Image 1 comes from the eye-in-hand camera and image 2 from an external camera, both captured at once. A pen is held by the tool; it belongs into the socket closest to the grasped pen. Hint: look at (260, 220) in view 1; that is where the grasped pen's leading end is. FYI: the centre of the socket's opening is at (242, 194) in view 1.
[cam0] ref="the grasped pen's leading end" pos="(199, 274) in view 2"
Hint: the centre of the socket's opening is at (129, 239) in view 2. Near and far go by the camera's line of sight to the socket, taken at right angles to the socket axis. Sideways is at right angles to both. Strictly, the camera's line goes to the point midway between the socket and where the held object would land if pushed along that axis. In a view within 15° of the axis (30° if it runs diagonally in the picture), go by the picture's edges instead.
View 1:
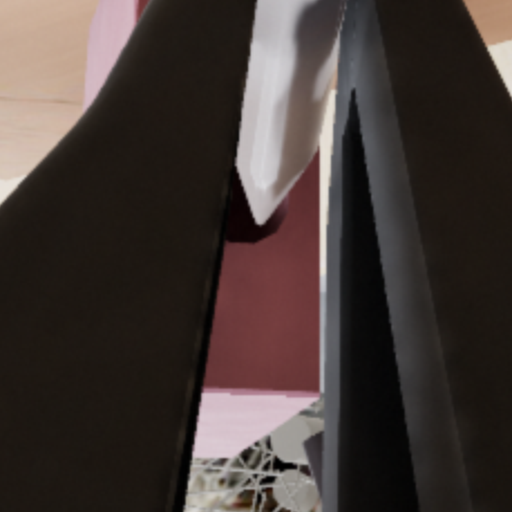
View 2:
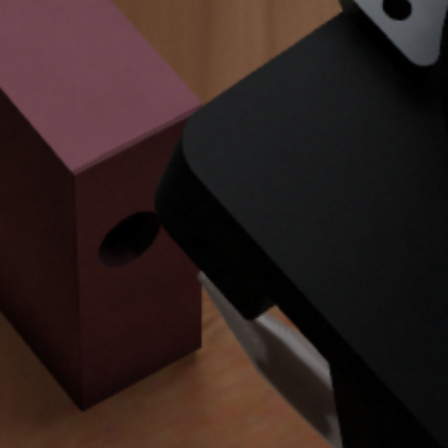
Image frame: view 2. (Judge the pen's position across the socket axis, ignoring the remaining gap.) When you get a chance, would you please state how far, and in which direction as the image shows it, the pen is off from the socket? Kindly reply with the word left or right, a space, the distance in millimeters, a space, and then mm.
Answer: right 4 mm
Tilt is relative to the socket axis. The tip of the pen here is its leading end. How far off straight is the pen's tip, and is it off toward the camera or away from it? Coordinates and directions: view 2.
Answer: 13.1°, toward the camera
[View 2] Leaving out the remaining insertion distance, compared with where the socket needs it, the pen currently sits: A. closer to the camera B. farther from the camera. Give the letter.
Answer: A
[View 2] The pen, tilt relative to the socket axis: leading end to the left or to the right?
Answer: Left
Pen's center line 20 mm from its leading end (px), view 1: (277, 115)
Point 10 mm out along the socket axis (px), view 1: (264, 166)
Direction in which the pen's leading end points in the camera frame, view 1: [-0.13, 0.62, 0.77]
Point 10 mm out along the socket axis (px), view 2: (169, 286)
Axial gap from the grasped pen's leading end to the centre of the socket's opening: 15 mm
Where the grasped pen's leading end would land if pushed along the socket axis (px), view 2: (138, 202)
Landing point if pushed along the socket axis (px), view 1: (226, 260)
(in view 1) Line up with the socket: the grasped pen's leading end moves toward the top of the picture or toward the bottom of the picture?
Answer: Up
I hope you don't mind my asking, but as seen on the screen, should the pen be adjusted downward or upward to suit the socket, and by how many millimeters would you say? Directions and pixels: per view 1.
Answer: Upward, 7 mm
